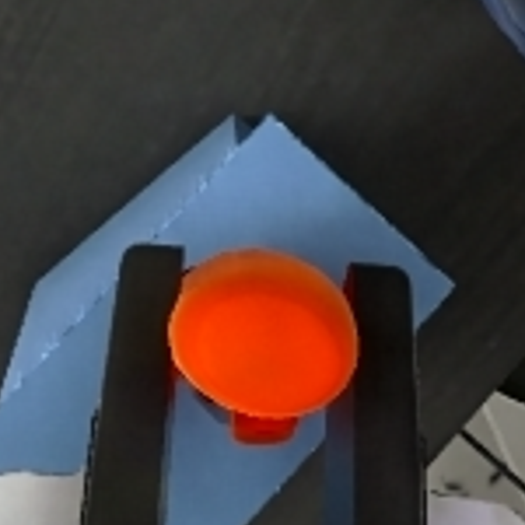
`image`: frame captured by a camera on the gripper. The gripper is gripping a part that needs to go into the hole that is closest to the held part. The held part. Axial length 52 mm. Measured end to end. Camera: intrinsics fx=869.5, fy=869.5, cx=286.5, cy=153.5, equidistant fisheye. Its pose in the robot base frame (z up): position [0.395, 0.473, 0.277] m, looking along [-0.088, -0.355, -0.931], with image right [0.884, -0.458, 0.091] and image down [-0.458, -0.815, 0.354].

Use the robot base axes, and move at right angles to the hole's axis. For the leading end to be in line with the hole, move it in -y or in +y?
-y
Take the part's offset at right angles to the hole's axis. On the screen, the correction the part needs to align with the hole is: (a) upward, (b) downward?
(b) downward
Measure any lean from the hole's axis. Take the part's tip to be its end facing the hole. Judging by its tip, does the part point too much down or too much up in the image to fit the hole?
up
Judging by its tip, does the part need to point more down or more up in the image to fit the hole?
down
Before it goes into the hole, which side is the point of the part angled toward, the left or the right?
It's angled toward the right.
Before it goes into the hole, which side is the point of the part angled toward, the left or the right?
It's angled toward the right.
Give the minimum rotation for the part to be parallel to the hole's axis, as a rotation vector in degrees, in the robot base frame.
[-1, 5, -2]
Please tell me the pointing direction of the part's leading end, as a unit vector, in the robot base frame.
[-0.20, -0.40, -0.90]
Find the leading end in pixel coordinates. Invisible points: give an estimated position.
x=251, y=311
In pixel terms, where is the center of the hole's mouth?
x=241, y=332
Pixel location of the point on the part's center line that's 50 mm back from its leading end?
x=270, y=359
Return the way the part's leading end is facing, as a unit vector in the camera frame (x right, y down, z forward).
[-0.08, 0.10, 0.99]
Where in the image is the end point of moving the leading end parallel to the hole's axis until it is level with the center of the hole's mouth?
x=250, y=311
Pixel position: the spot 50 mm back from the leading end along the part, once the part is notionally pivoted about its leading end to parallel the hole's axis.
x=317, y=325
